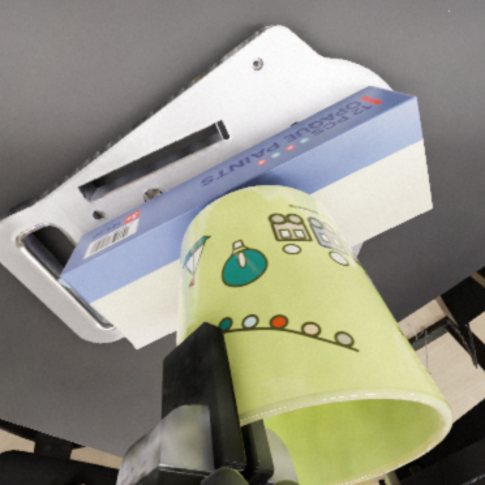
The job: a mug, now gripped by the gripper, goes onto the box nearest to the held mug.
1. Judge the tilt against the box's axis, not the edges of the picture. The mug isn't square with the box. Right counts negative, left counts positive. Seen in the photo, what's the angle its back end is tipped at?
4.8°
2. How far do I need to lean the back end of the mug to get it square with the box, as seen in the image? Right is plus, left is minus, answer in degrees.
4.8°
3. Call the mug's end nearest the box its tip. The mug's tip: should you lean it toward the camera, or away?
away
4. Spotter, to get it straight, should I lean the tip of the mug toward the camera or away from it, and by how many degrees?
Away from the camera, 6.7°
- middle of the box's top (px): (254, 241)
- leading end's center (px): (258, 250)
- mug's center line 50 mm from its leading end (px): (279, 330)
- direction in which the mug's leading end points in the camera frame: [-0.12, -0.61, 0.79]
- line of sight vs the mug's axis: 43.8°
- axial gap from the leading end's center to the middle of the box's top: 0.0091 m
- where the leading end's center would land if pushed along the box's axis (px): (255, 241)
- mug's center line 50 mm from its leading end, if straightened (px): (285, 318)
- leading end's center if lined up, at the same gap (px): (258, 250)
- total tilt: 8.3°
